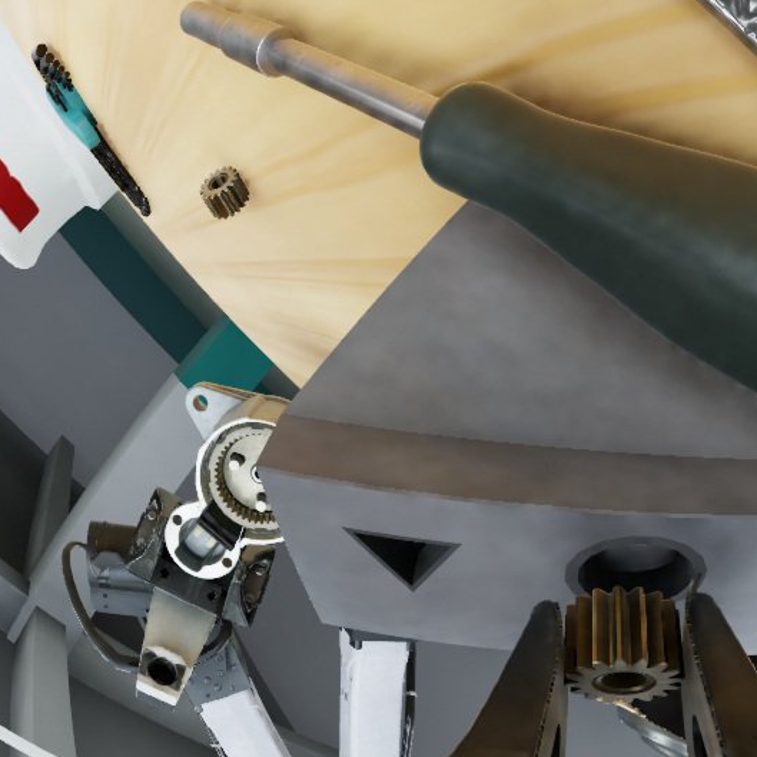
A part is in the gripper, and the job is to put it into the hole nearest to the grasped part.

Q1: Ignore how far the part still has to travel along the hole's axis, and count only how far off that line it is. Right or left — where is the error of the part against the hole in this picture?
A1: Left
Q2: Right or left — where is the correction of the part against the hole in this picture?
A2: Right
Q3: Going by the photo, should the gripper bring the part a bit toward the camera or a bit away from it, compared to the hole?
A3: A bit away from the camera, 2.0 mm.
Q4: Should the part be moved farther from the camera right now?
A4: Yes
